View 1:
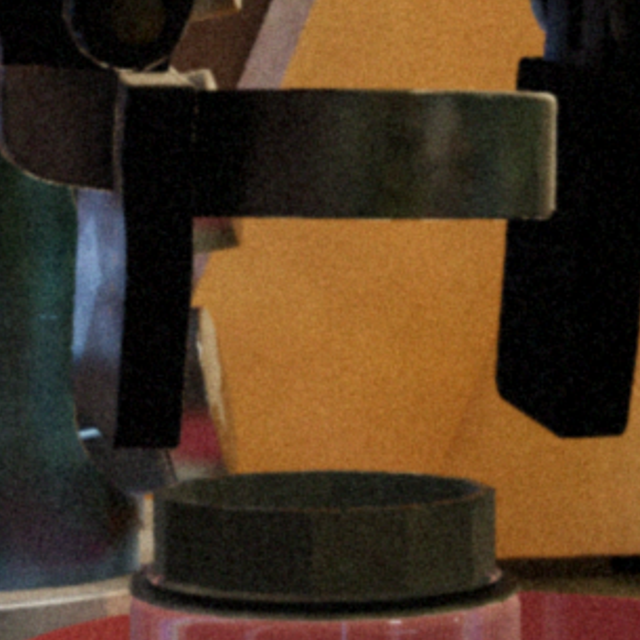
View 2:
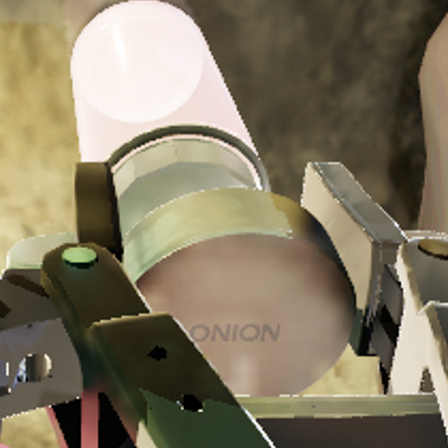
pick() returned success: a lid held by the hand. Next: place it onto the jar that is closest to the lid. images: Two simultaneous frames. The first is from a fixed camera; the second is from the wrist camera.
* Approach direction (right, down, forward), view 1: [0.02, 0.99, 0.10]
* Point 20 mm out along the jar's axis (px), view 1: x=320, y=306
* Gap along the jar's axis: 30.0 mm
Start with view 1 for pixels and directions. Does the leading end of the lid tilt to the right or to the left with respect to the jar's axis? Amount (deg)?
1° left
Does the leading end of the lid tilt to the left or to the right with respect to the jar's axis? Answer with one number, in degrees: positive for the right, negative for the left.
-1
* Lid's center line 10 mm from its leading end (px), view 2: x=230, y=320
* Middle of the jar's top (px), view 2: x=186, y=231
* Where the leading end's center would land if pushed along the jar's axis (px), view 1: x=348, y=500
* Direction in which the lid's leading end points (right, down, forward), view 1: [0.00, 0.99, 0.10]
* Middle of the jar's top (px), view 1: x=322, y=489
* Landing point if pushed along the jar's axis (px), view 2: x=191, y=192
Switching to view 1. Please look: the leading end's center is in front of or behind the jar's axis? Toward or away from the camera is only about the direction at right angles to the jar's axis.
In front
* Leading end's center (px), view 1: x=345, y=215
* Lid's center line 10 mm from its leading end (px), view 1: x=346, y=119
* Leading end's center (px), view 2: x=220, y=283
